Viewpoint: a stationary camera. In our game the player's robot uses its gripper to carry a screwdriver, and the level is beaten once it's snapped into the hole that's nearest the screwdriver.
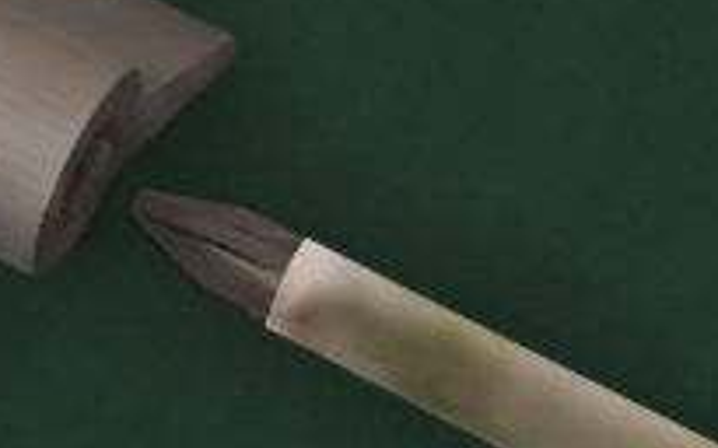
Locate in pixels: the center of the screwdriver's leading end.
(134, 205)
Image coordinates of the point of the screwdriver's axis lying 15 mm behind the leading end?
(366, 320)
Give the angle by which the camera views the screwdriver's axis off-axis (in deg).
81.0
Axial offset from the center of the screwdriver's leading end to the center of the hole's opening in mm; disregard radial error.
3.1 mm
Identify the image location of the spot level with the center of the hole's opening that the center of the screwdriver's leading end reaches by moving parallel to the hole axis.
(89, 181)
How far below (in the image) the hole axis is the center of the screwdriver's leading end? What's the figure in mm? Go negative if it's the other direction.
0.5
